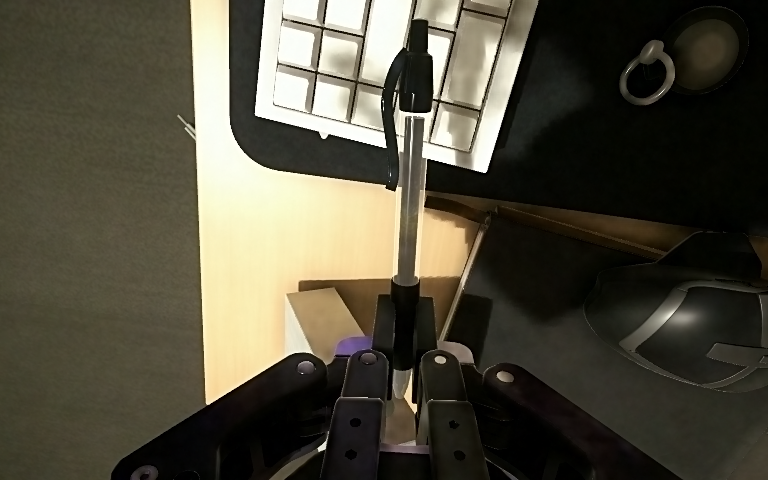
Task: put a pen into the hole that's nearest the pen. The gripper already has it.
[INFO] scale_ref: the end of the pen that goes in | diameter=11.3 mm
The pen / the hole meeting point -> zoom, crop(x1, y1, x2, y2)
crop(320, 310, 490, 480)
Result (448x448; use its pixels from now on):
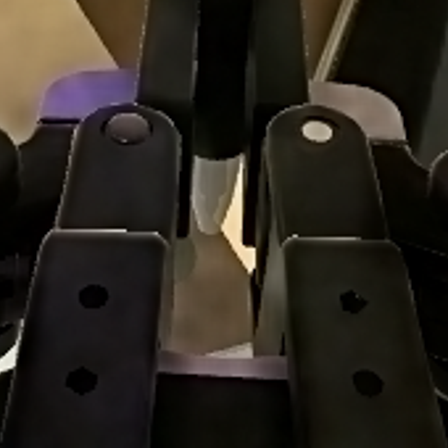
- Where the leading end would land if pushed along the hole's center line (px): (204, 268)
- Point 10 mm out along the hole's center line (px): (152, 204)
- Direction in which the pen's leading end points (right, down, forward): [-0.03, 0.92, 0.39]
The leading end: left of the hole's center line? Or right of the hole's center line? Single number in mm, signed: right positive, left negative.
9.5
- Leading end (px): (210, 226)
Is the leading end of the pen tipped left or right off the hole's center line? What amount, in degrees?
Right, 4 degrees
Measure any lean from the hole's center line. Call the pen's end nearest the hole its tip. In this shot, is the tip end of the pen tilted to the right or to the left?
It's tilted to the right.
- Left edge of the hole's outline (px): (98, 245)
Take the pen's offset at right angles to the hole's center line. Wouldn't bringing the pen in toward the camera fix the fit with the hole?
No
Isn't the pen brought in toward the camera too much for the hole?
Yes
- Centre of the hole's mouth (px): (147, 252)
